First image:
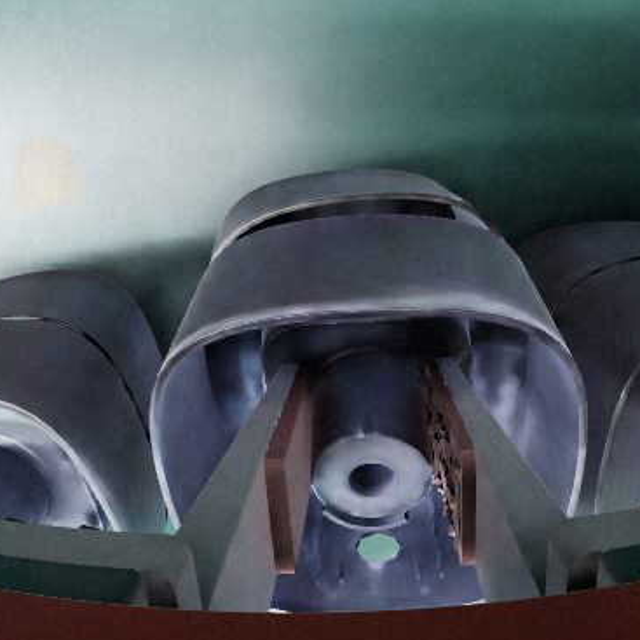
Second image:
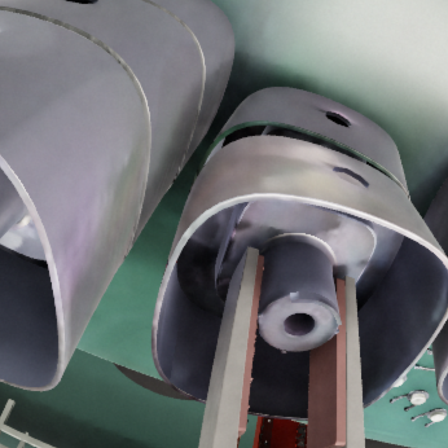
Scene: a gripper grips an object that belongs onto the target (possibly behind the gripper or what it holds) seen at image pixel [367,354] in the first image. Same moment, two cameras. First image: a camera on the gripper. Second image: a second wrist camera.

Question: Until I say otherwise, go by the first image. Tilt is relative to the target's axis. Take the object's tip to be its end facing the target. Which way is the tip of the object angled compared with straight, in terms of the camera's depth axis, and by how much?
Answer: Toward the camera, 6.1°

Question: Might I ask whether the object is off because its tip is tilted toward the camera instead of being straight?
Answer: Yes

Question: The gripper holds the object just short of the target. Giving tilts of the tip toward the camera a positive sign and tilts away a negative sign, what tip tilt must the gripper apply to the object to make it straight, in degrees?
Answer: -6.1°

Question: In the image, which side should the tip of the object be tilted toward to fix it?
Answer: Left

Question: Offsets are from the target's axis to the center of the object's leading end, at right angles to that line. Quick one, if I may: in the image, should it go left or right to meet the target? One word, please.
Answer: right

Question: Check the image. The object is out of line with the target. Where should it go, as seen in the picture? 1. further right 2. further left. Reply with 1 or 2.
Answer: 1
